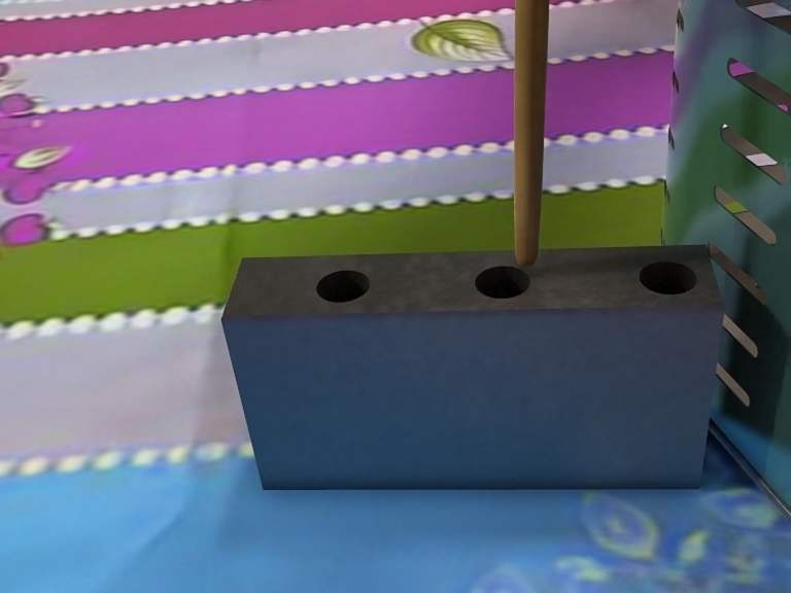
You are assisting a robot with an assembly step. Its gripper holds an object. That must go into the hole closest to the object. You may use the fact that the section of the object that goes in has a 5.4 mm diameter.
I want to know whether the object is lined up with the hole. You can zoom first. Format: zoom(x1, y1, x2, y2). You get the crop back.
zoom(410, 140, 610, 340)
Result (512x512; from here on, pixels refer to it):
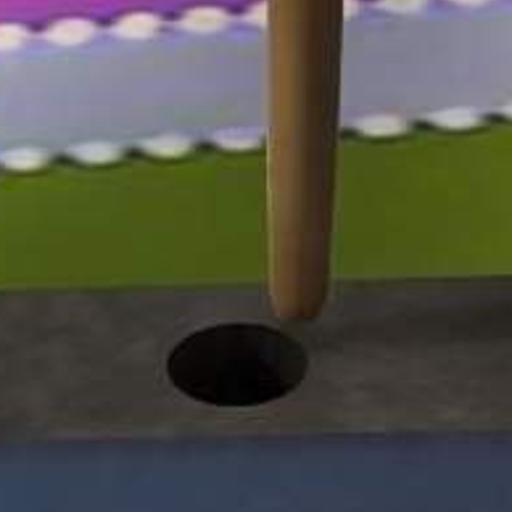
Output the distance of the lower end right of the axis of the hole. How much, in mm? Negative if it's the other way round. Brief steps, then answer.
Lower end at (298, 319), hole at (237, 364)
Gap along the axis ≈ 1.5 mm
Pushed straight in, it lands at (298, 336)
Its miss has a component of 62.2 px right
Scale that way ≈ 13.41 px/mm
Offset = 62.2 / 13.41 = 4.6 mm
Answer: 4.6
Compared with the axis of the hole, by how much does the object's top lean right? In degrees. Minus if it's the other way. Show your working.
Lower end at (298, 319)
10 mm back along its center line: (302, 201)
If it were straight, that would be at (297, 207)
The difference has a component of 5.3 px right
At about 13.82 px/mm, that's 5.3 / 13.82 = 0.4 mm
Its top leans asin(0.4 / 10) = 2° that way, so its lower end points left
Answer: 2
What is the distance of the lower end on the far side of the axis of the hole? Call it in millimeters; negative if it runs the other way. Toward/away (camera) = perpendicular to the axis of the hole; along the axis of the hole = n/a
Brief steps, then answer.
Lower end at (298, 319), hole at (237, 364)
Gap along the axis ≈ 1.5 mm
Pushed straight in, it lands at (298, 336)
Its miss has a component of 26.5 px away from the camera
Scale that way ≈ 7.85 px/mm
Offset = 26.5 / 7.85 = 3.4 mm
Answer: 3.4
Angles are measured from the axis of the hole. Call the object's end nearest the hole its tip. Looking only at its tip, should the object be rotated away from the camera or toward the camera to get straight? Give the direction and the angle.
Away from the camera, 6°
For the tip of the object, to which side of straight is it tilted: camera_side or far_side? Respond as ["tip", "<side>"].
["tip", "camera_side"]
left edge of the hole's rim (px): (166, 365)
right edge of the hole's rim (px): (308, 362)
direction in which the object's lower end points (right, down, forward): [0.04, 0.85, 0.52]
